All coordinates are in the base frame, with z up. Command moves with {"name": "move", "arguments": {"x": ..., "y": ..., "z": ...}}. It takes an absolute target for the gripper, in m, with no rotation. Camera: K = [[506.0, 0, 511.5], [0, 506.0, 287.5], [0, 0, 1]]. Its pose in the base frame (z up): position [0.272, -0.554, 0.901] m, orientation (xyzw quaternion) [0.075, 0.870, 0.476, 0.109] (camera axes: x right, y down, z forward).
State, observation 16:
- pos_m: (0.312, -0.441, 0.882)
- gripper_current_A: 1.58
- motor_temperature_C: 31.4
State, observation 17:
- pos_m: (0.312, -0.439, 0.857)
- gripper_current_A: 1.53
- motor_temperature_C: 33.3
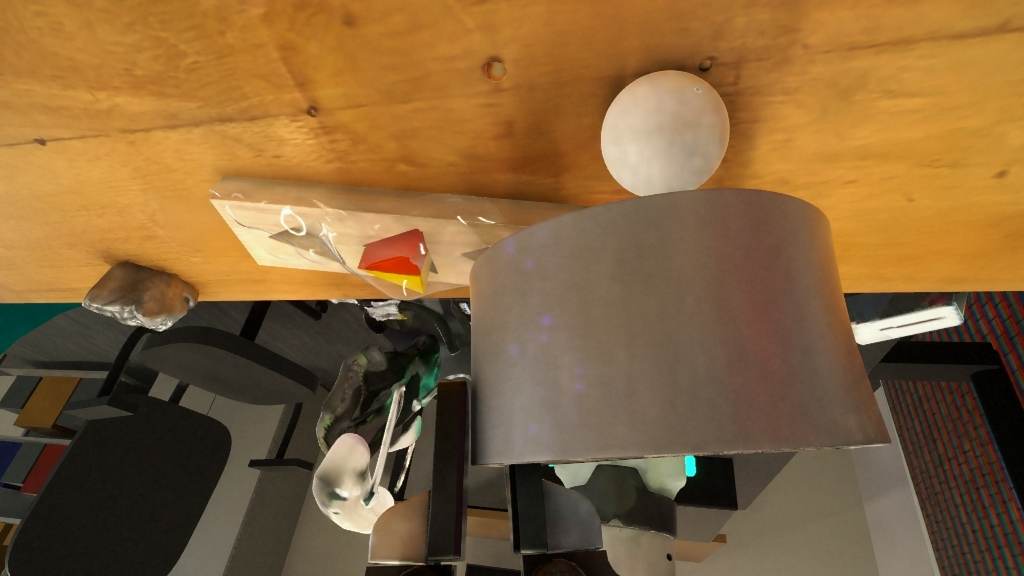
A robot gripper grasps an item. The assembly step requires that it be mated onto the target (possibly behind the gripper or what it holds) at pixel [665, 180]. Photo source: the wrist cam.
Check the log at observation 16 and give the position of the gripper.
(0.312, -0.441, 0.882)
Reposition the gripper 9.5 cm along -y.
{"name": "move", "arguments": {"x": 0.312, "y": -0.534, "z": 0.857}}
